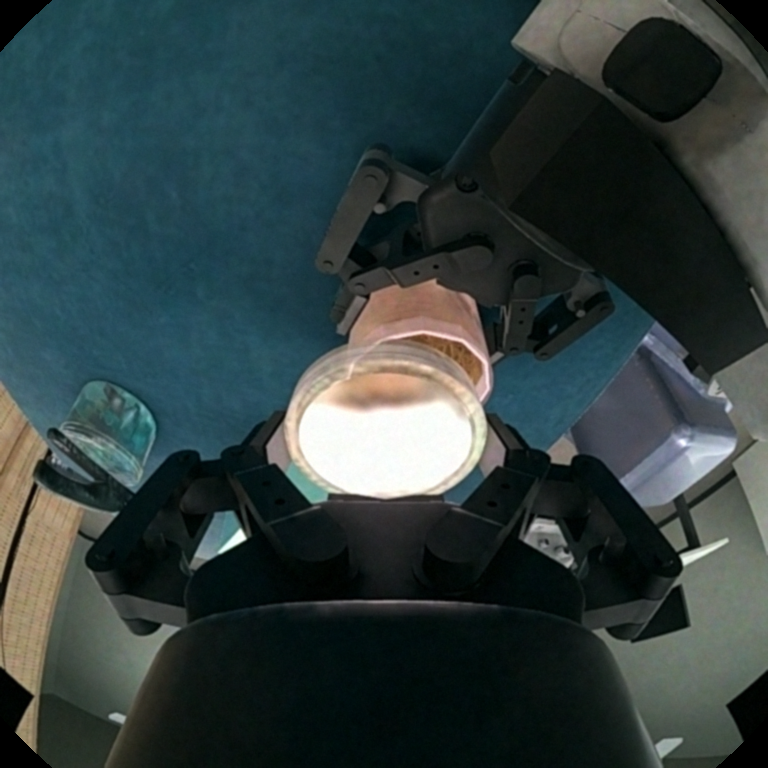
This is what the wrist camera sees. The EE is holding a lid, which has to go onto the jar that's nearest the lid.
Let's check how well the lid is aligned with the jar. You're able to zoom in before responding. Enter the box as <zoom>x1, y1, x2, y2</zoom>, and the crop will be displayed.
<zoom>220, 240, 560, 580</zoom>
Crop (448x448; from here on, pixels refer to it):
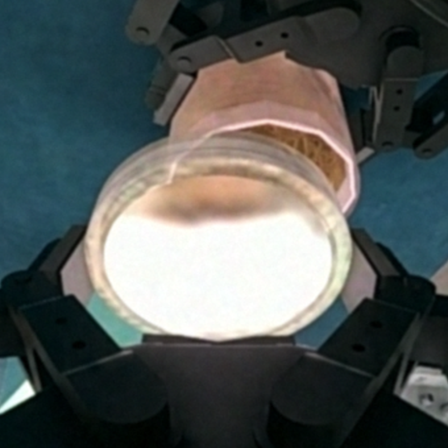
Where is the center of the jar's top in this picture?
[258, 196]
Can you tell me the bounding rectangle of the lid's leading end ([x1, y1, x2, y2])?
[94, 129, 342, 319]
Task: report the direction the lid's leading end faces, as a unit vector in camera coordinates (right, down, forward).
[0.01, -0.58, 0.81]
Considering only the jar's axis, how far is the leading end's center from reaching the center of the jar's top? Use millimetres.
29 mm
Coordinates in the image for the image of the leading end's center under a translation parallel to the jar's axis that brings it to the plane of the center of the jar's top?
[218, 178]
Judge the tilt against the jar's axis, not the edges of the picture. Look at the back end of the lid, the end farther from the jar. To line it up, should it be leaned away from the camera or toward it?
Away
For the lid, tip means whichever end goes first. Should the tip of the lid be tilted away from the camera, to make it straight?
No
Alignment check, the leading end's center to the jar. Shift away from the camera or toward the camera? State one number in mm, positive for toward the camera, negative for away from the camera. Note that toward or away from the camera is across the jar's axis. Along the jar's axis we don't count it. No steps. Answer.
-11
